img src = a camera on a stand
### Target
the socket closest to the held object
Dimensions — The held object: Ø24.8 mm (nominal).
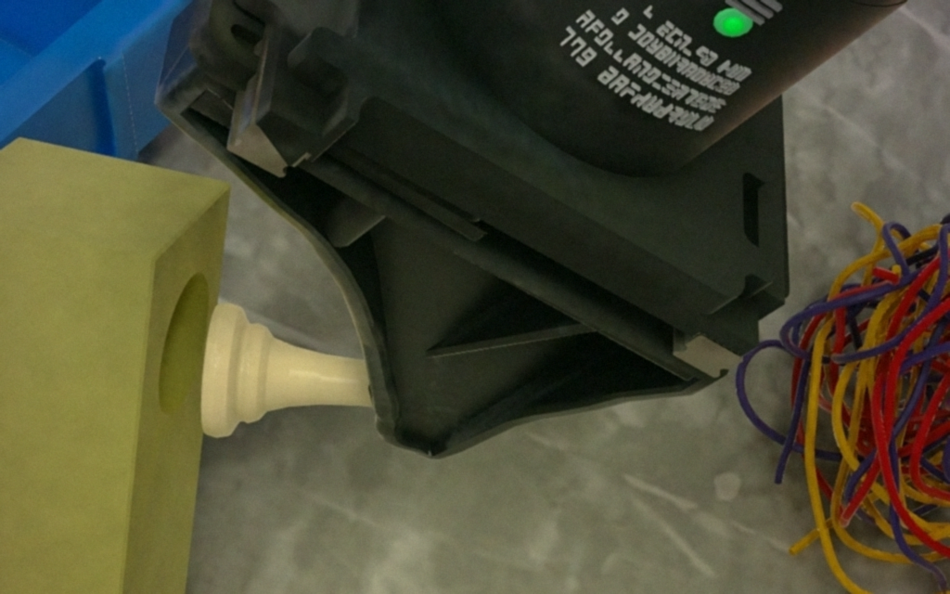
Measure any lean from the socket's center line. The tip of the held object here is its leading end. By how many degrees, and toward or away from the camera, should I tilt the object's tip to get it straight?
7 degrees, away from the camera.
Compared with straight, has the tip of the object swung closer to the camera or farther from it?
closer
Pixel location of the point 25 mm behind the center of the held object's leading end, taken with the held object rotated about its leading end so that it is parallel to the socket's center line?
(341, 398)
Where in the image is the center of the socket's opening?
(184, 344)
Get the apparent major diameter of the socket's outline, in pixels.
147 px
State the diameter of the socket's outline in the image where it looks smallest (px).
38 px
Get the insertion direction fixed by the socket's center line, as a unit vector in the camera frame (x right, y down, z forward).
[-0.97, -0.21, 0.13]
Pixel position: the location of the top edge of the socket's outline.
(201, 272)
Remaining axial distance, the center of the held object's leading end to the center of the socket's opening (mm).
6.3 mm
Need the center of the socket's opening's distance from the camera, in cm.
39.6 cm
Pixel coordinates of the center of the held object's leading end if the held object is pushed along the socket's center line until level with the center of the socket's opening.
(178, 361)
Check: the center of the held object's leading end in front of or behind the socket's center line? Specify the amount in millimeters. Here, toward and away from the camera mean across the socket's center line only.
in front, 1.5 mm
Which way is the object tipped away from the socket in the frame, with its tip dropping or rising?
dropping
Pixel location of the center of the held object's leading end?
(210, 369)
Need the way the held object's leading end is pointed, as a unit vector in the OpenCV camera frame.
[-1.00, -0.09, 0.00]
